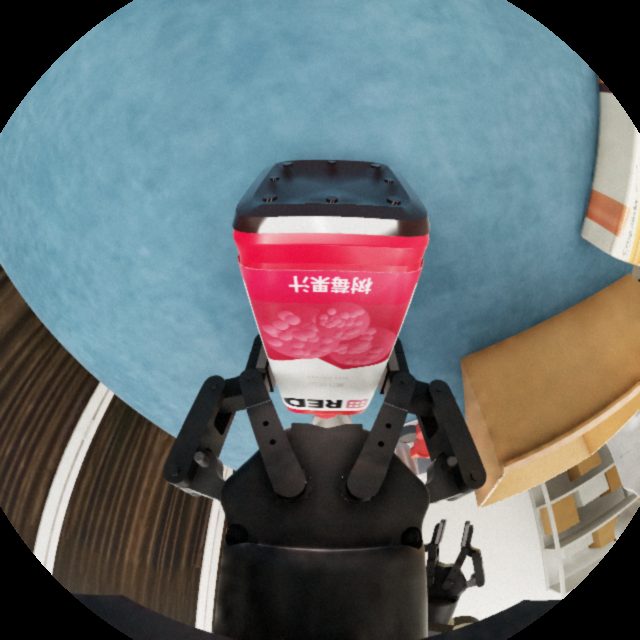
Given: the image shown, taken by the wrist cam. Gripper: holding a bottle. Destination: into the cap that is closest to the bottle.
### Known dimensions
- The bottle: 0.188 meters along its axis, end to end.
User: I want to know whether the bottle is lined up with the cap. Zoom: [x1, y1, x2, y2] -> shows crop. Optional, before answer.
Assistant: [160, 210, 390, 440]
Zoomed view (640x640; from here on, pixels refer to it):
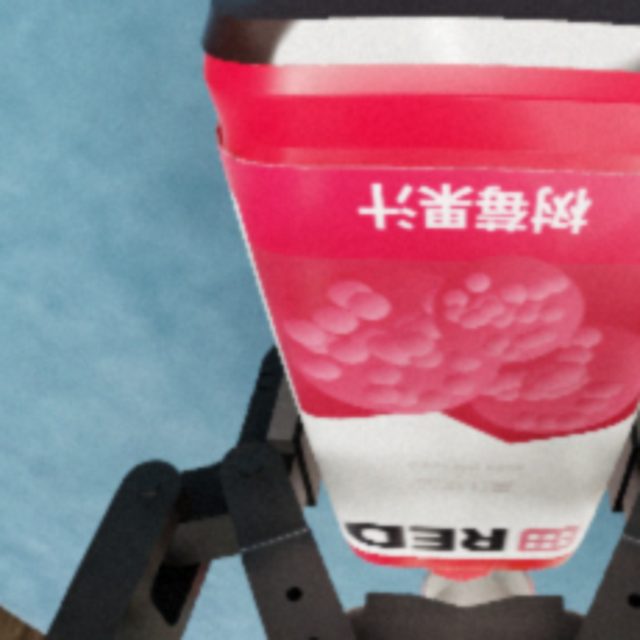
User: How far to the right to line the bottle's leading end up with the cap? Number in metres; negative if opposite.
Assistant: 0.0063
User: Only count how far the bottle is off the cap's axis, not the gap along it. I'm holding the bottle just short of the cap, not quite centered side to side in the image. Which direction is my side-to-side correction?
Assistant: Rightward.
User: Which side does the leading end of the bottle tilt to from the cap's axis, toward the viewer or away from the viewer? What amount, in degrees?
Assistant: 11.0° away
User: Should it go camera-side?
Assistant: Yes.
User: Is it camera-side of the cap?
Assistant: No.
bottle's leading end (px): (461, 532)
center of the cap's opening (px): (477, 594)
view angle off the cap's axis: 27.5°
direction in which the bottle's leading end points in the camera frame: [0.01, 0.64, 0.77]
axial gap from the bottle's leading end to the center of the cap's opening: 0.0200 m
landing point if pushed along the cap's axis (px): (460, 563)
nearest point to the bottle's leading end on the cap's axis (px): (480, 565)
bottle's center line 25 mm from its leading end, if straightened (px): (463, 487)
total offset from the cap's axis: 0.0134 m
